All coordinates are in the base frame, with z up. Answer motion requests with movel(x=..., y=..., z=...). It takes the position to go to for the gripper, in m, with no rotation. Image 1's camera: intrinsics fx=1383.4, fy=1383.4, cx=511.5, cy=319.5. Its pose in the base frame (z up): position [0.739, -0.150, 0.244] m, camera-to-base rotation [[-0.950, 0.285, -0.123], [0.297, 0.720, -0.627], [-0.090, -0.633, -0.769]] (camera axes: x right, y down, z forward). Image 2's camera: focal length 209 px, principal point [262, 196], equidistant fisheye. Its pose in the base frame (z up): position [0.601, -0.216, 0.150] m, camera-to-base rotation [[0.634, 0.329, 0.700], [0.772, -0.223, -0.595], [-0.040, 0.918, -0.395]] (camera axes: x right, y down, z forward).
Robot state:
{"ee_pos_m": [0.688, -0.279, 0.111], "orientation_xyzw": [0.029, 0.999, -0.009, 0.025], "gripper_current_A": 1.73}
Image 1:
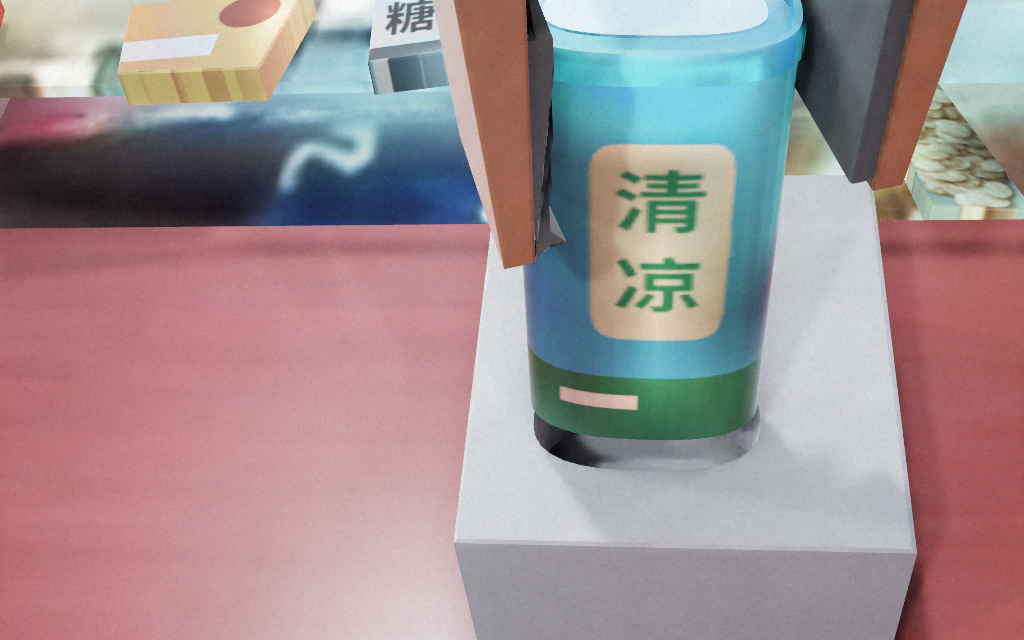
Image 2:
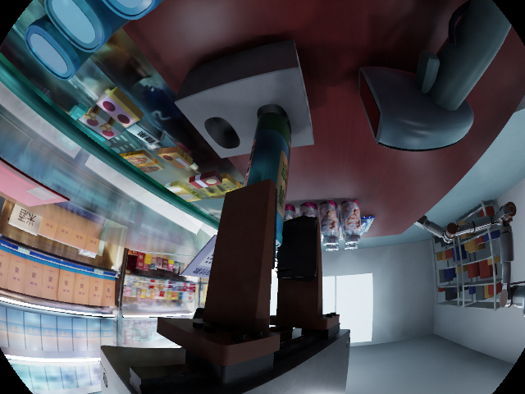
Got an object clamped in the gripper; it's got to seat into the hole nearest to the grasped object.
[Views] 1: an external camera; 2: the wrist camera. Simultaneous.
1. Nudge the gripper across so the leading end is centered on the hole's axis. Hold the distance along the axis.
movel(x=0.688, y=-0.279, z=0.111)
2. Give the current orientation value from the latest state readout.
[0.029, 0.999, -0.009, 0.025]
